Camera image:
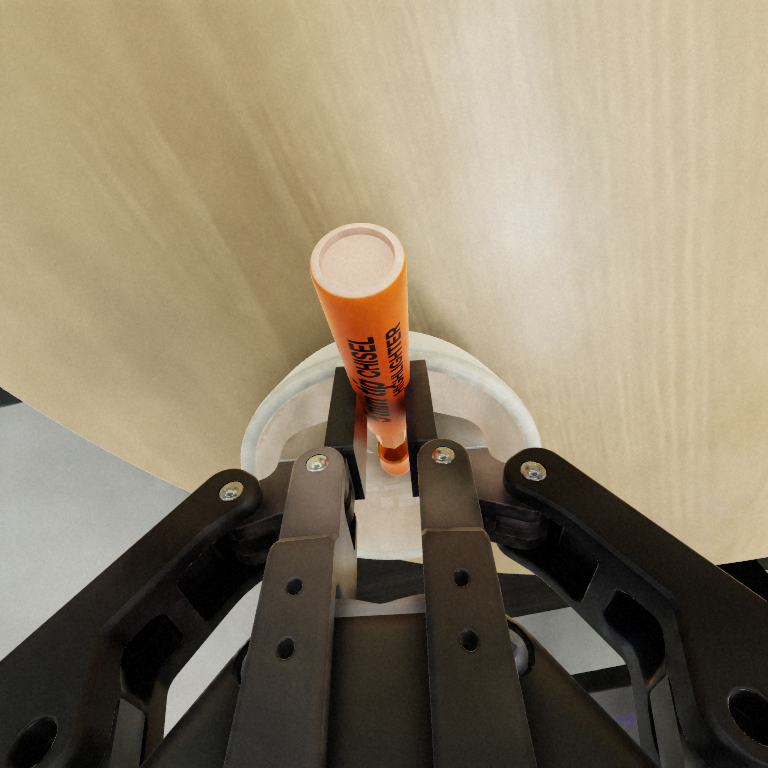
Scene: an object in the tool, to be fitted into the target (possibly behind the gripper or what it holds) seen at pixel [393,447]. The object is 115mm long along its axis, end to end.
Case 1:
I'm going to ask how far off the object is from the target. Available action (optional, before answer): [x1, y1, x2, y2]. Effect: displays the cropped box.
[340, 380, 440, 480]
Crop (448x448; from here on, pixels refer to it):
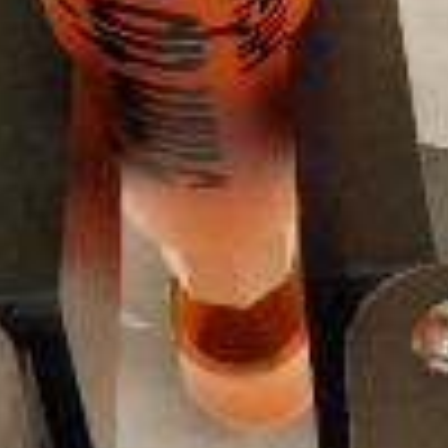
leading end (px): (230, 243)
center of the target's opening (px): (240, 301)
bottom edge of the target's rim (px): (241, 366)
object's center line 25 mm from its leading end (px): (215, 163)
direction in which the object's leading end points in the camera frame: [0.07, 0.39, 0.92]
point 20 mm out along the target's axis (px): (230, 255)
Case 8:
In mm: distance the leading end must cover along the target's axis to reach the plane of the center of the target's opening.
Hard to tell from nearly end-on: about 21 to 43 mm. A side view would settle it.
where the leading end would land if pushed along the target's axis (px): (246, 317)
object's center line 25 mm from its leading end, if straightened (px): (213, 164)
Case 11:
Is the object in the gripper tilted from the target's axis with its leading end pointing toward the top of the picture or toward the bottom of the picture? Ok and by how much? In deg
0.0°
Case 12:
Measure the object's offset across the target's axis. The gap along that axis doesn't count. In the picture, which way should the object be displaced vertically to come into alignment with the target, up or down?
Up
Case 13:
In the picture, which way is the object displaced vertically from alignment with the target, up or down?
Down
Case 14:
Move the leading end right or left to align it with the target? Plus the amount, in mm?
0.7 mm left
